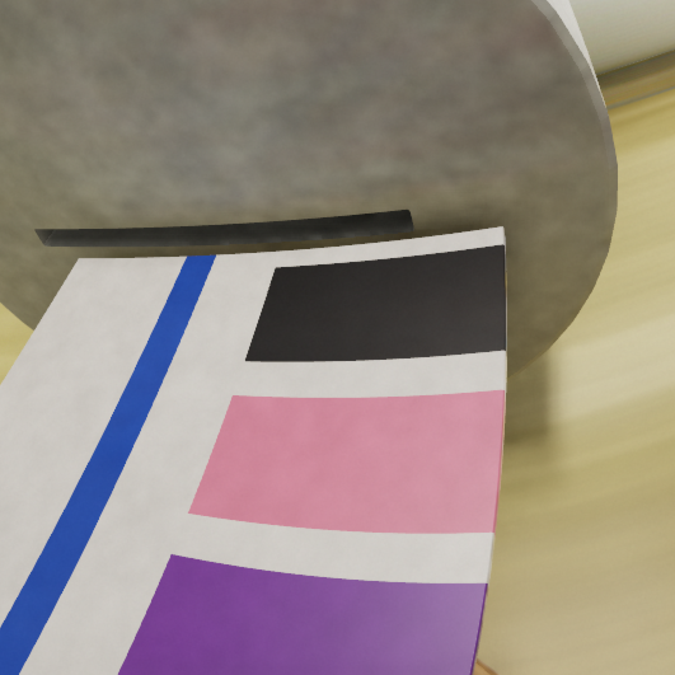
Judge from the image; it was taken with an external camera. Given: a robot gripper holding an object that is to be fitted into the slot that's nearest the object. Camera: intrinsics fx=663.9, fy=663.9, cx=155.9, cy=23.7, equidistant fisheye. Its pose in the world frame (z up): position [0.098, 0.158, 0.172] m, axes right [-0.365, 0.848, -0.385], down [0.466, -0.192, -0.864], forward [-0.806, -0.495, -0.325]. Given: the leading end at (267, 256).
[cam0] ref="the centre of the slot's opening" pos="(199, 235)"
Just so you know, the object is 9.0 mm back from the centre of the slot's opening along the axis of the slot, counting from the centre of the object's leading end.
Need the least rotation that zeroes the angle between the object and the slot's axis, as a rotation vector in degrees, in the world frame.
[0, -1, -1]
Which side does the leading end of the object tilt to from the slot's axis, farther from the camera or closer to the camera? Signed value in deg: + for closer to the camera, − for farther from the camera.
0
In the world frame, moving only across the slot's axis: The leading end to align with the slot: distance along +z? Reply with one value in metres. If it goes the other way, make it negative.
-0.003
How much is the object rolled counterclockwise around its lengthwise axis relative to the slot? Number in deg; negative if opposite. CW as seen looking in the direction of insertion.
1
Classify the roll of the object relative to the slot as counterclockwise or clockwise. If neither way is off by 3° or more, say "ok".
ok
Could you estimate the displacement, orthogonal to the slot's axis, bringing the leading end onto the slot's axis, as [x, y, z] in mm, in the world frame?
[0.0, -17.3, -2.5]
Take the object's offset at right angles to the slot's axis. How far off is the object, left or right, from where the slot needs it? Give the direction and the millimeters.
13 mm right
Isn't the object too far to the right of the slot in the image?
Yes
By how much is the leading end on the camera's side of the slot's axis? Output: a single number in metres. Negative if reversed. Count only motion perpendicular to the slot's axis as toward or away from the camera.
0.012
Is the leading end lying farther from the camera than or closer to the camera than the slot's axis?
closer
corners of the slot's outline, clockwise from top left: (33, 229), (409, 209), (414, 231), (44, 246)
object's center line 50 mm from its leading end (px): (166, 527)
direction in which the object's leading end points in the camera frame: [0.35, -0.48, 0.81]
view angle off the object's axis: 50°
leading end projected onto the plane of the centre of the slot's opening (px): (279, 221)
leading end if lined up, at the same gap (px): (184, 269)
